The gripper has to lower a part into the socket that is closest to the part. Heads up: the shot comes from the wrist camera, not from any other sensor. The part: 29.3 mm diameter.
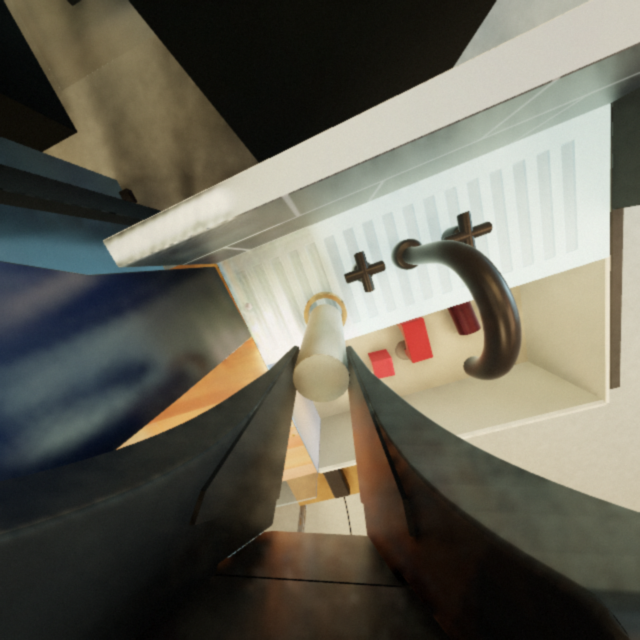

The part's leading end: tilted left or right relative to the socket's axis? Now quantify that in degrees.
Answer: 0 degrees

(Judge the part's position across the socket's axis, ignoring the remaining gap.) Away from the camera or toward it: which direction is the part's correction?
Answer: Toward the camera.

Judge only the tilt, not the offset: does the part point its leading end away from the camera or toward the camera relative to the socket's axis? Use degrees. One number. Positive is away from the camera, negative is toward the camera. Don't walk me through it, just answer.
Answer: -4

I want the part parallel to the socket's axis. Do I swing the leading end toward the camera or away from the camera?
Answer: away

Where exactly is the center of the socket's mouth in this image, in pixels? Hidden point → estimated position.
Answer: (325, 315)

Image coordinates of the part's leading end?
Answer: (325, 319)

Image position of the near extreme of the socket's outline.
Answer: (326, 298)

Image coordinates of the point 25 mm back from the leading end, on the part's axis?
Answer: (324, 330)

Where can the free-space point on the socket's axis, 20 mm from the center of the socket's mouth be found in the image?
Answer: (325, 321)

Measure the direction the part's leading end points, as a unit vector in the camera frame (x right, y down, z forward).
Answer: [0.05, -0.35, 0.94]

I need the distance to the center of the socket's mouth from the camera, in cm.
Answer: 19.5 cm

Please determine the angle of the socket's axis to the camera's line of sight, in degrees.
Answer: 15

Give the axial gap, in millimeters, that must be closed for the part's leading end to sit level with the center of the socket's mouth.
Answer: Unclear at this size: about 1 to 22 mm. A closer look would settle it.

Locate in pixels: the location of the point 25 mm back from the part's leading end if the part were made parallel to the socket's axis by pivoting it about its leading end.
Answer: (325, 328)

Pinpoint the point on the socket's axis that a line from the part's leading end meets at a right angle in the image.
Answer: (325, 317)

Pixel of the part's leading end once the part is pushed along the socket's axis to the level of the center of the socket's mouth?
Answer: (325, 317)
